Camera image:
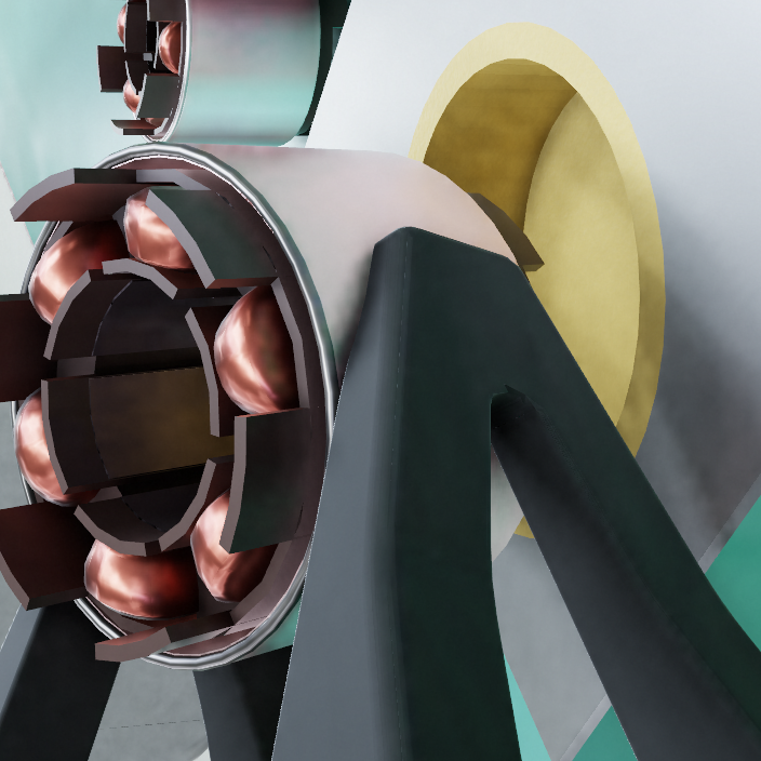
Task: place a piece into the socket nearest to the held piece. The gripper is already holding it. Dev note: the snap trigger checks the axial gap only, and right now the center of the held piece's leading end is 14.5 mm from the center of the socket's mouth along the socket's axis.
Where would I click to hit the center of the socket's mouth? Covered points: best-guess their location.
[508, 278]
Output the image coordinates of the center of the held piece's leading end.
[413, 370]
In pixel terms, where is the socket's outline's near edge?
[638, 263]
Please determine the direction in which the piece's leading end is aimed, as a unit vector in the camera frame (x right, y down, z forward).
[0.71, 0.01, 0.71]
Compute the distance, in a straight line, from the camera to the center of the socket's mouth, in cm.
15.9 cm
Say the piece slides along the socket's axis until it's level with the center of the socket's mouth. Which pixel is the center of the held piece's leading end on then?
[534, 362]
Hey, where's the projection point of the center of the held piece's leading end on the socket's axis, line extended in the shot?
[390, 283]
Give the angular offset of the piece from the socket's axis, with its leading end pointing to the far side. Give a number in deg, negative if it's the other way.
+21
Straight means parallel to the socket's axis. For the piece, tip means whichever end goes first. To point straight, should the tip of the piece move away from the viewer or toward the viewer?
toward
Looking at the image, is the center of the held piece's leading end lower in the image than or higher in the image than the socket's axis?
lower
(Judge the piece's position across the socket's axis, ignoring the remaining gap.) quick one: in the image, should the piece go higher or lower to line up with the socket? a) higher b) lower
a
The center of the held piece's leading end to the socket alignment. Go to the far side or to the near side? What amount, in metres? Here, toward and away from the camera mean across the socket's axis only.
far side, 0.0042 m
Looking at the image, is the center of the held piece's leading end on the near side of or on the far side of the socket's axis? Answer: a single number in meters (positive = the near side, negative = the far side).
+0.0042
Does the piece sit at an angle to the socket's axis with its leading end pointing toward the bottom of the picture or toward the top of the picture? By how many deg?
up, 1°
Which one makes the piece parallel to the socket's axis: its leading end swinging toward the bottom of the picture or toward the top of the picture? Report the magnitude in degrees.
down, 1°
